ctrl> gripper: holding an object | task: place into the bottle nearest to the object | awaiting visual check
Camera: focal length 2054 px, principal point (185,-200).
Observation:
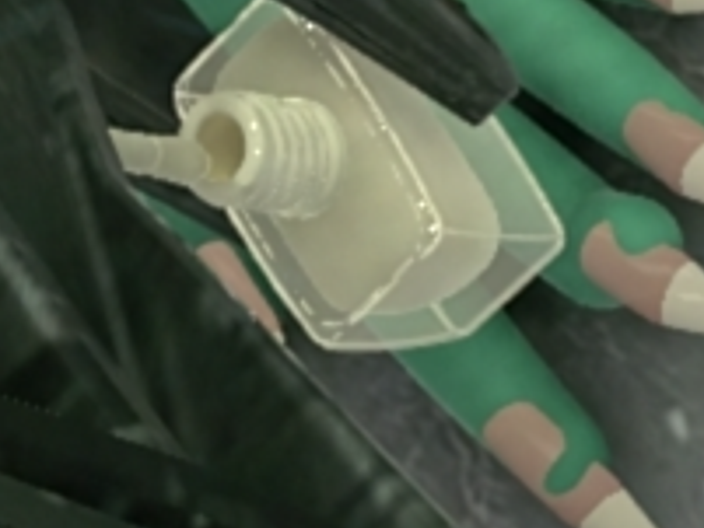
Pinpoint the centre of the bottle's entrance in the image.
(217,146)
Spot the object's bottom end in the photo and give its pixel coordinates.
(203,163)
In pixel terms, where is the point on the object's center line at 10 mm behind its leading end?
(144,154)
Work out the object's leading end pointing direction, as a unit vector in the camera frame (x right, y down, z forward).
[0.57, 0.23, 0.79]
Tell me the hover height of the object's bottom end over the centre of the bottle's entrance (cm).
0.1 cm
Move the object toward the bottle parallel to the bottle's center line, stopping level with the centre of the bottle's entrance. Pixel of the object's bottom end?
(212,165)
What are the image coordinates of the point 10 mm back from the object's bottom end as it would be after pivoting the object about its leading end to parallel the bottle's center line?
(142,152)
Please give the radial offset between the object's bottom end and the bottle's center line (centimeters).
0.2 cm
